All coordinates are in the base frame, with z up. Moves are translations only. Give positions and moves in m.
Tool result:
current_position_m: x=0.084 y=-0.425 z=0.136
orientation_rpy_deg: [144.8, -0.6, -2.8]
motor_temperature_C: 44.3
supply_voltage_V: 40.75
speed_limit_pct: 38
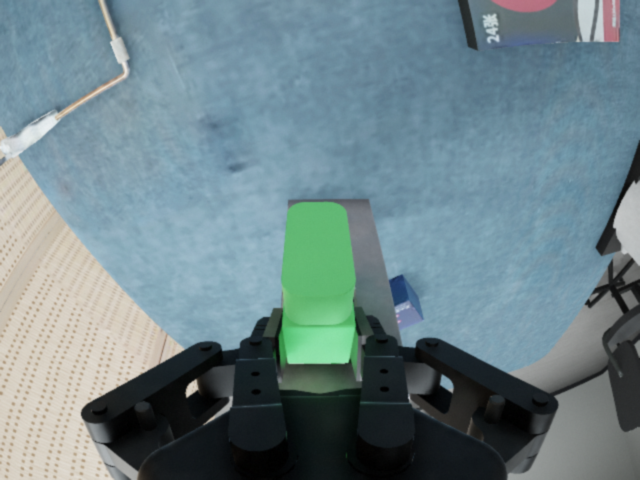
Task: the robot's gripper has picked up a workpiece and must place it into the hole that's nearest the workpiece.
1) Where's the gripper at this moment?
x=0.084 y=-0.425 z=0.136
